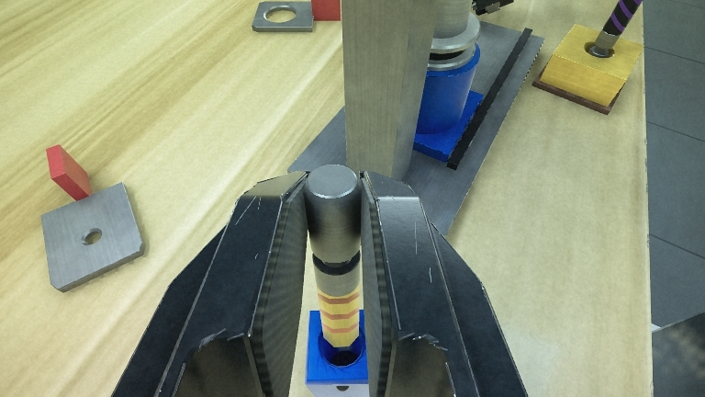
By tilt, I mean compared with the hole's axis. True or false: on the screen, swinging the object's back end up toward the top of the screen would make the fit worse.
True

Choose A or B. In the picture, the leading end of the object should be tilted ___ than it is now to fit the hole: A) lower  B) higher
B

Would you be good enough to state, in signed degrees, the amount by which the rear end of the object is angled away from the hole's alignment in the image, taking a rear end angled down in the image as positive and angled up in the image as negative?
-10°

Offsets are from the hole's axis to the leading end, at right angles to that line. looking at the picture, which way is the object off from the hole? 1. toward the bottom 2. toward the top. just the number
2

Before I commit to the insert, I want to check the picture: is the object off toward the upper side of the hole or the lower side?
It's off toward the upper side in the picture.
